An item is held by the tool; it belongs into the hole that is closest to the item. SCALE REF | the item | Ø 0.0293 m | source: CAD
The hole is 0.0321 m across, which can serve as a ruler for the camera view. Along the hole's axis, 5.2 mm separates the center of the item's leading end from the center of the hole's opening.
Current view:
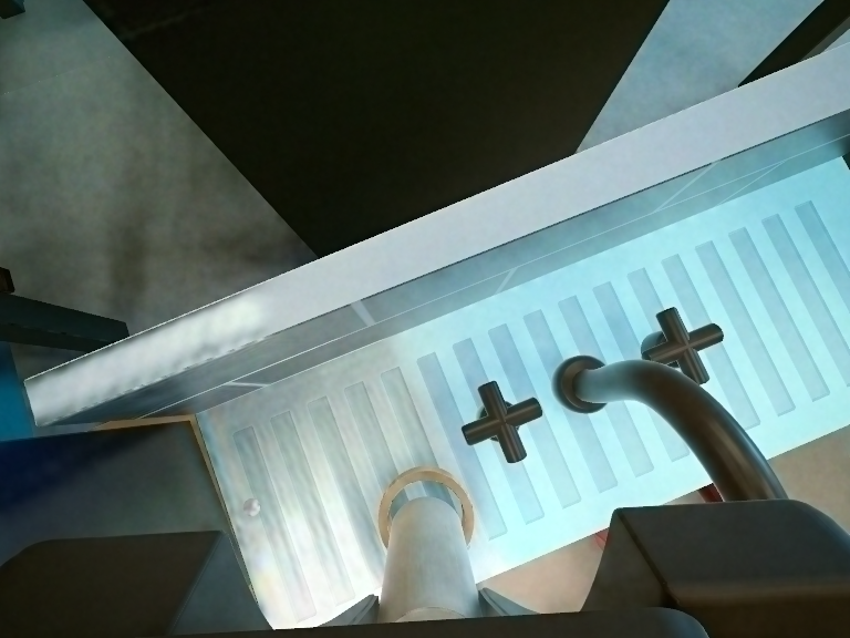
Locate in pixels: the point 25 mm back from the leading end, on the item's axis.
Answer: (427, 558)
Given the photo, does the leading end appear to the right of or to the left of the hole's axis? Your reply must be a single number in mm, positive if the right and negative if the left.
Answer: 0
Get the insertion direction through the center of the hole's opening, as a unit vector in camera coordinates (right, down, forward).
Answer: [0.00, 0.15, 0.99]
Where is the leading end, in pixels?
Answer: (426, 532)
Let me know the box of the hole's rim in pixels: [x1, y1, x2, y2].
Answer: [387, 480, 464, 561]
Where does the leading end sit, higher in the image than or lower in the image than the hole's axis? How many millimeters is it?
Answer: lower, 4 mm
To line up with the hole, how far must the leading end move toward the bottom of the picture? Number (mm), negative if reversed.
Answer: -4
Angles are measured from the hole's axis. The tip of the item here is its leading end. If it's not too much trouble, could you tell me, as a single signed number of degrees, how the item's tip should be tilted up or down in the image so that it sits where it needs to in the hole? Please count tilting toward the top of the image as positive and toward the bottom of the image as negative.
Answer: -6°
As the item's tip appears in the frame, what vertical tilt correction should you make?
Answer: Tip tilted down
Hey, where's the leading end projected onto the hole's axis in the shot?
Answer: (426, 523)
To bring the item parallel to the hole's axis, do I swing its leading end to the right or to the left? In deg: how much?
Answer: right, 1°
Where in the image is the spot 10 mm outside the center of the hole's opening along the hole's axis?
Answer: (426, 526)
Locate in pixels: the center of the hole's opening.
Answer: (426, 520)
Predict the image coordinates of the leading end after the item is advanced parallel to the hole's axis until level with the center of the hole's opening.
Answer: (426, 529)
